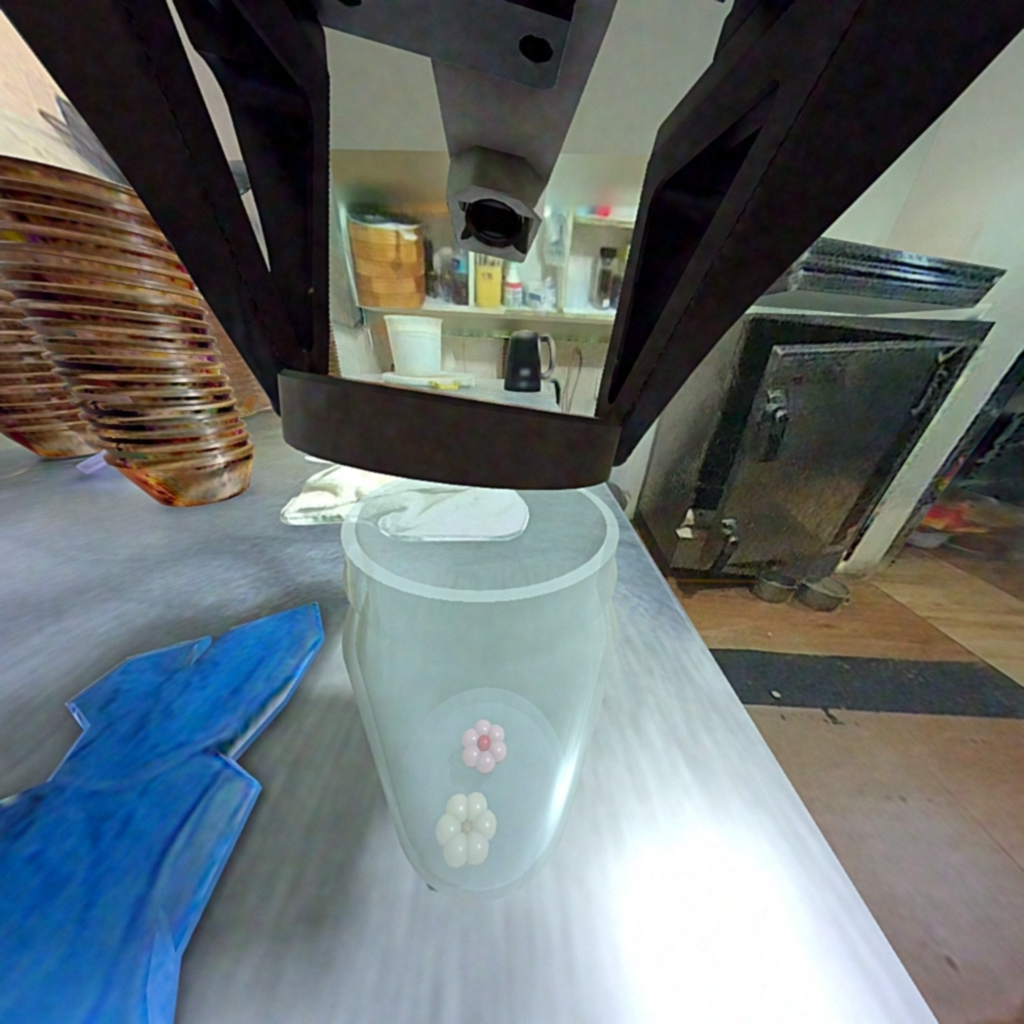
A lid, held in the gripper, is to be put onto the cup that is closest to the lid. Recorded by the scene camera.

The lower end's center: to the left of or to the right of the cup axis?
left

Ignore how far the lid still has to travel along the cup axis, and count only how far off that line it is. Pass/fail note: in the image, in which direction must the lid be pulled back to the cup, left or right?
Right

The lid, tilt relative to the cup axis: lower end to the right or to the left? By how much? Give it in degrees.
left, 7.1°

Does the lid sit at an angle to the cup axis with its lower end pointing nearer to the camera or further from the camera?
nearer

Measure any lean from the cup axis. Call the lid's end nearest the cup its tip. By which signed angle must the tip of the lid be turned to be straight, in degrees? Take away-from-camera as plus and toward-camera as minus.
+7.8°

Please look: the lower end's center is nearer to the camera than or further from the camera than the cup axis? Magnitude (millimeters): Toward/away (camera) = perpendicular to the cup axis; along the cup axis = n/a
further, 11.8 mm

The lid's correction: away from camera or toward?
Toward the camera.

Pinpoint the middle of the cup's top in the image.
(485, 509)

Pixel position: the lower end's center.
(461, 446)

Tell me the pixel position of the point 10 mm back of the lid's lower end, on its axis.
(465, 404)

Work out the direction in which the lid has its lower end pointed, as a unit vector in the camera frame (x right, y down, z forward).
[-0.15, 0.93, 0.32]

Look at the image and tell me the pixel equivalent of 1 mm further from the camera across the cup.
2.0

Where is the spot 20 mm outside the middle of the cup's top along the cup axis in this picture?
(485, 421)

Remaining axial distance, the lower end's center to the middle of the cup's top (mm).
11.3 mm

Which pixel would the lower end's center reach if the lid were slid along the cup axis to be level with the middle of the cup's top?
(462, 489)
